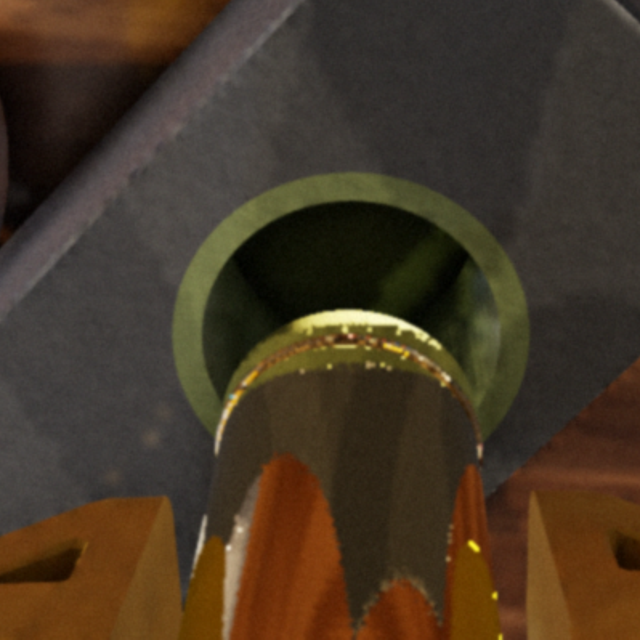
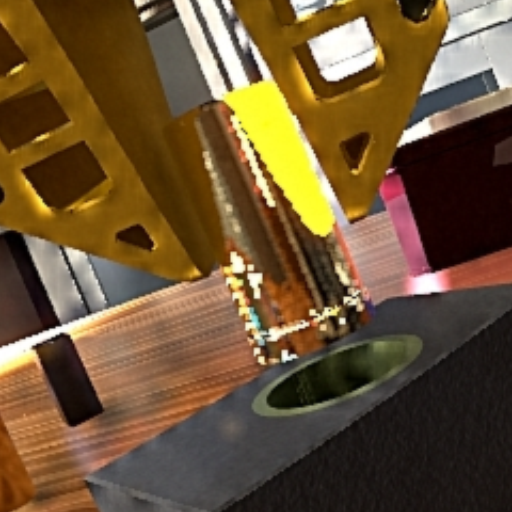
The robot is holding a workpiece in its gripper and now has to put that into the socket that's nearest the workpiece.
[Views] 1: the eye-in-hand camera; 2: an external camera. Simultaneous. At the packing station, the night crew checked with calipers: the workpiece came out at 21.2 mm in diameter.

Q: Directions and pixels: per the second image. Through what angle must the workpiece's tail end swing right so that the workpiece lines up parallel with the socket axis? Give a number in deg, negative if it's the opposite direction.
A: 1
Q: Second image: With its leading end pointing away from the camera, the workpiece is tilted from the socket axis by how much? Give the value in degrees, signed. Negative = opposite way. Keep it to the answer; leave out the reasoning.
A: -1
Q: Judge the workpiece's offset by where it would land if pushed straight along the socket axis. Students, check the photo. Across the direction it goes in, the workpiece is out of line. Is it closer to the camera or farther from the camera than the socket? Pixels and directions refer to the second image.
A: Closer
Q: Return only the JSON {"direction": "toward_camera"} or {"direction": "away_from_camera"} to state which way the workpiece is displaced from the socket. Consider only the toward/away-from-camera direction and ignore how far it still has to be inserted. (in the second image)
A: {"direction": "toward_camera"}
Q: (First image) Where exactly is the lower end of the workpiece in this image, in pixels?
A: [349, 427]
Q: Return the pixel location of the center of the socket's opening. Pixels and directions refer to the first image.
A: [351, 339]
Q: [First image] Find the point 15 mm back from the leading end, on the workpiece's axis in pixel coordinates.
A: [346, 543]
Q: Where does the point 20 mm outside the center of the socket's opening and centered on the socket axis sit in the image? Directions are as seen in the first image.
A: [351, 475]
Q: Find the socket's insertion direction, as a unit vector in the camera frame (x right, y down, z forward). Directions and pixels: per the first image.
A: [0.00, -0.26, 0.97]
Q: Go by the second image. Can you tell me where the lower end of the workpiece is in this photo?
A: [316, 335]
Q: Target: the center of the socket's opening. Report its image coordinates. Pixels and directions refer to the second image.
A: [336, 373]
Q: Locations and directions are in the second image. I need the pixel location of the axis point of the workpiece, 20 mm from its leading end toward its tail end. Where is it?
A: [269, 224]
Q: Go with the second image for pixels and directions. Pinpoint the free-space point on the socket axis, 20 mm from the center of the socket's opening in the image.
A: [294, 266]
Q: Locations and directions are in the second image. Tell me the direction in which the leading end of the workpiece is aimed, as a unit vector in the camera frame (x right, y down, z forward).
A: [0.39, 0.91, 0.12]
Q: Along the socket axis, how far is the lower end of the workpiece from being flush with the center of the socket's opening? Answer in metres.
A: 0.008 m
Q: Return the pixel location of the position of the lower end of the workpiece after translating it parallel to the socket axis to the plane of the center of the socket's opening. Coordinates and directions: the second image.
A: [334, 380]
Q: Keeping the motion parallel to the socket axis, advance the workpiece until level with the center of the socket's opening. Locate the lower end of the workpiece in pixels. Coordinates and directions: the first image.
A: [349, 375]
